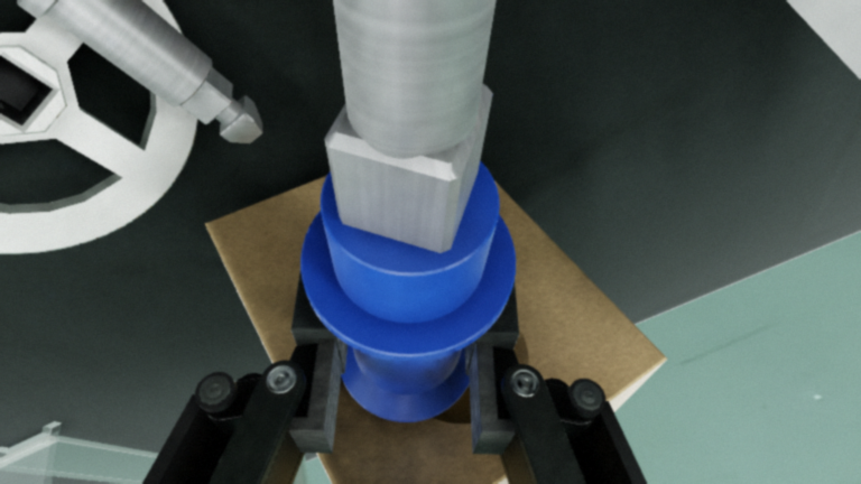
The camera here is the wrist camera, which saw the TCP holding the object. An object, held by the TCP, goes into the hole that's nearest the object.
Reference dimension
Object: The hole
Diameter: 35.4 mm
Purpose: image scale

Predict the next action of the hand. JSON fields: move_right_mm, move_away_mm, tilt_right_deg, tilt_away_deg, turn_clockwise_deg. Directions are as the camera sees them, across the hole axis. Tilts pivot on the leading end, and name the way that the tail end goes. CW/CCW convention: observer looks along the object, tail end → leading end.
{"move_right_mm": 12.1, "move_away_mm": 4.9, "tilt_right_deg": 0, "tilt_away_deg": 5, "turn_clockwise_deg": 0}
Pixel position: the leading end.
(407, 351)
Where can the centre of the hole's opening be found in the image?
(458, 352)
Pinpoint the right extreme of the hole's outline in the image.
(528, 361)
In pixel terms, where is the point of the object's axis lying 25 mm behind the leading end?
(408, 306)
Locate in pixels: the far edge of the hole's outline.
(463, 292)
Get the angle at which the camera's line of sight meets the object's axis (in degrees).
20°
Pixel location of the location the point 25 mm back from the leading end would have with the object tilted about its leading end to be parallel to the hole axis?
(409, 296)
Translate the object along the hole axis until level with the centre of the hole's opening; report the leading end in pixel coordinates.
(407, 364)
